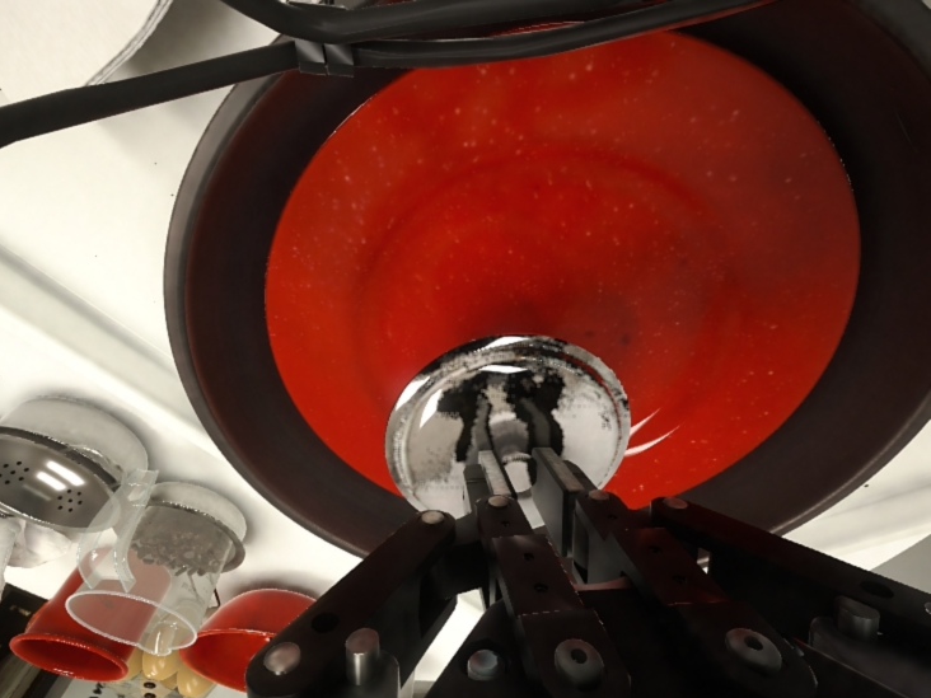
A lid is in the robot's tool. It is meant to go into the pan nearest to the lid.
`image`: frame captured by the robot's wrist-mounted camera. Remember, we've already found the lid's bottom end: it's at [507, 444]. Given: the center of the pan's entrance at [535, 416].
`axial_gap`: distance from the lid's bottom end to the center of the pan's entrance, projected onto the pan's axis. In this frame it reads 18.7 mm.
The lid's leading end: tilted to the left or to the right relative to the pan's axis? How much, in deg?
left, 9.0°
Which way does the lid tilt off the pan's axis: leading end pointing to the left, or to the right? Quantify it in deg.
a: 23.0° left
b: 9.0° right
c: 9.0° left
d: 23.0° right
c
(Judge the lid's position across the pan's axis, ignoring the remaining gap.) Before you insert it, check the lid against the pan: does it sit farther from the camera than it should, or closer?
Closer
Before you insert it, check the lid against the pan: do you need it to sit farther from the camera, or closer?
Farther
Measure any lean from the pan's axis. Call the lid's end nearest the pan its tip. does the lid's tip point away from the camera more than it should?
yes
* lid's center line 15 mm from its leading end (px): [515, 470]
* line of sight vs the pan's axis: 43.6°
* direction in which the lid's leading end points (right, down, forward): [-0.06, -0.47, 0.88]
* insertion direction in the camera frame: [0.07, -0.60, 0.80]
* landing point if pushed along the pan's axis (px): [505, 412]
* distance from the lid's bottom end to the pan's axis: 13.1 mm
